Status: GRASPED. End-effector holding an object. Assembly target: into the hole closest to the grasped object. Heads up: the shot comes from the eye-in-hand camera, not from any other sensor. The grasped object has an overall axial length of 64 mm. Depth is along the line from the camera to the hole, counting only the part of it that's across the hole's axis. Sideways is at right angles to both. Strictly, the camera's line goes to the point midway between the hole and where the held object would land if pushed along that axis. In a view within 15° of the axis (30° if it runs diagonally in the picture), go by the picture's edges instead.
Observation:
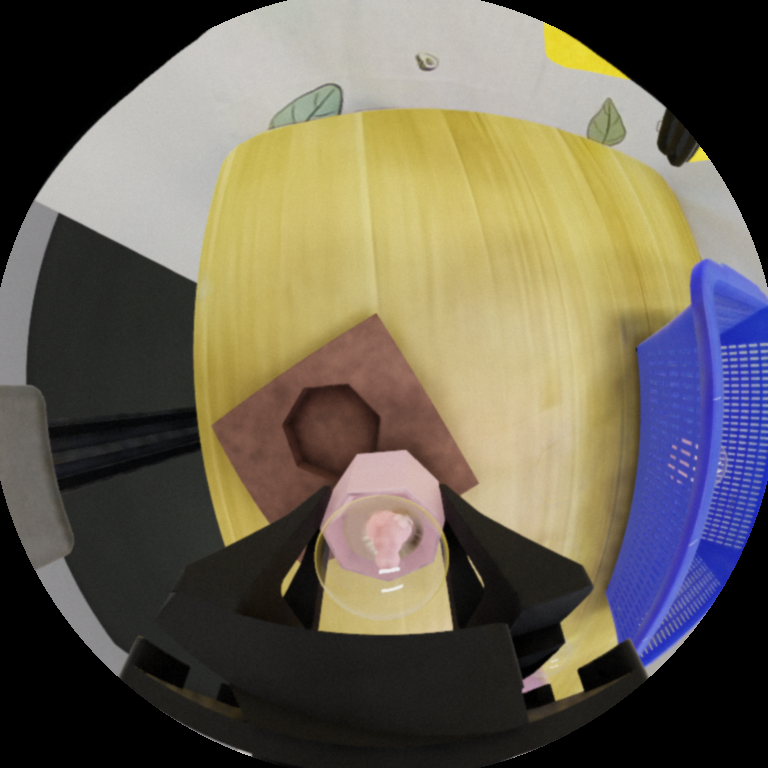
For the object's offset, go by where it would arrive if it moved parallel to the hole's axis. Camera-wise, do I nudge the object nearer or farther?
nearer
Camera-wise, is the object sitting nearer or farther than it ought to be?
farther
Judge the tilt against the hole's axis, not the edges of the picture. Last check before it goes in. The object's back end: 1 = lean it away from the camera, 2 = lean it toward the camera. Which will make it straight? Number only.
2
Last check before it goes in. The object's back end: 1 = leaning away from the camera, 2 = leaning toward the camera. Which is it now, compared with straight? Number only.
1
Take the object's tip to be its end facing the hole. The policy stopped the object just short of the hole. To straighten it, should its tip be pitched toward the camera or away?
Its tip should be pitched away from the camera.
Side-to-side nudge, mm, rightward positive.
-38 mm
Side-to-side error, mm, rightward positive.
38 mm
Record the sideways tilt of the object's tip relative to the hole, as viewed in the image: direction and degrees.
Left, 2°
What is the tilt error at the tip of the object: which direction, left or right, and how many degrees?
Left, 2°
